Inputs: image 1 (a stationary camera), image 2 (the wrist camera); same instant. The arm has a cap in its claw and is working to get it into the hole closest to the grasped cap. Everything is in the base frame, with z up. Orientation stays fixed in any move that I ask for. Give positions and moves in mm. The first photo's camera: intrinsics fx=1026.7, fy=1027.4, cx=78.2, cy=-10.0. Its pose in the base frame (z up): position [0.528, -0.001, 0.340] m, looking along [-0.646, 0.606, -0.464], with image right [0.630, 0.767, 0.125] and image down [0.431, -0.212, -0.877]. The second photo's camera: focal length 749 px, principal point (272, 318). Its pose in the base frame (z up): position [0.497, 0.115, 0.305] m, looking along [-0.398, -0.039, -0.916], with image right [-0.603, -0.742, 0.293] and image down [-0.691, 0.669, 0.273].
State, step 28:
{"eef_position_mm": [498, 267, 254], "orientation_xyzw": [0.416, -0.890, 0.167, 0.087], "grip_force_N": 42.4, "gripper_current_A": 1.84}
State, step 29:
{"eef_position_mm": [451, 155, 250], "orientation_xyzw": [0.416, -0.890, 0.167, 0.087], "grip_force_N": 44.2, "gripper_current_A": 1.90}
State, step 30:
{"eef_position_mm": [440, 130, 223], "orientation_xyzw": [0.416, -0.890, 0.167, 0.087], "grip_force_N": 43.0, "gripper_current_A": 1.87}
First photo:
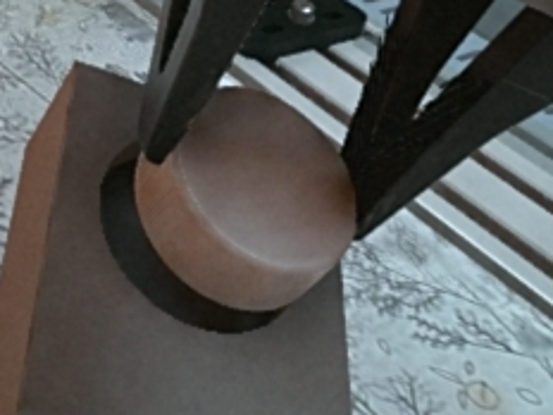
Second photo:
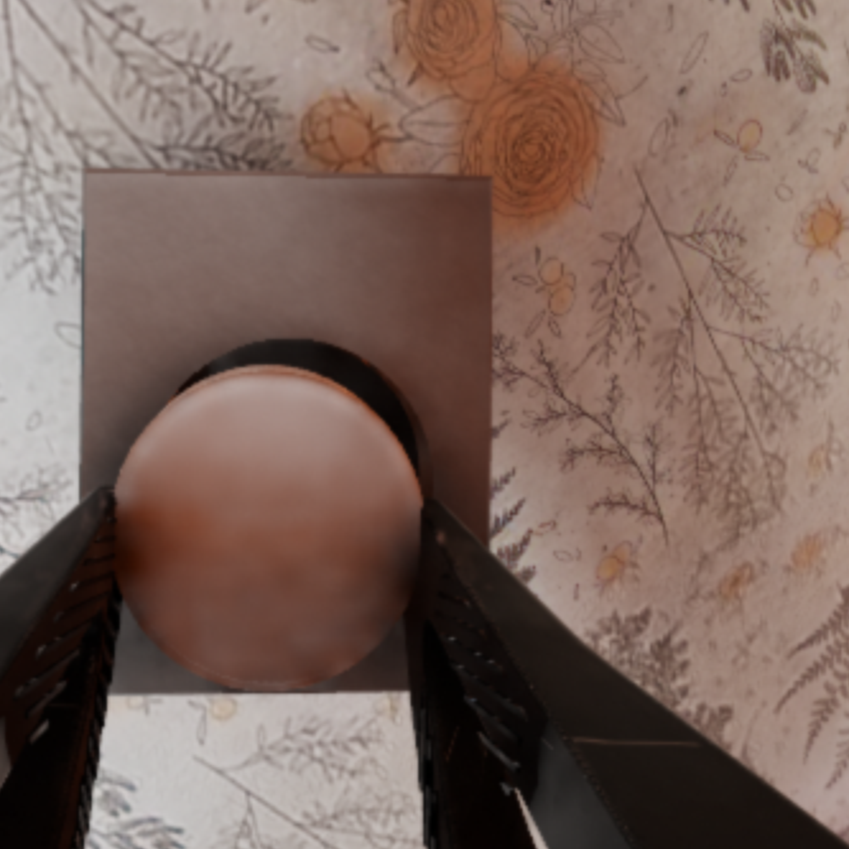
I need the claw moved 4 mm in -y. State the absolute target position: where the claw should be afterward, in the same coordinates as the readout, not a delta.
[440, 126, 223]
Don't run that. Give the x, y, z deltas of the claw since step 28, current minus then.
[-58, -137, -31]
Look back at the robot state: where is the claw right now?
[440, 130, 223]
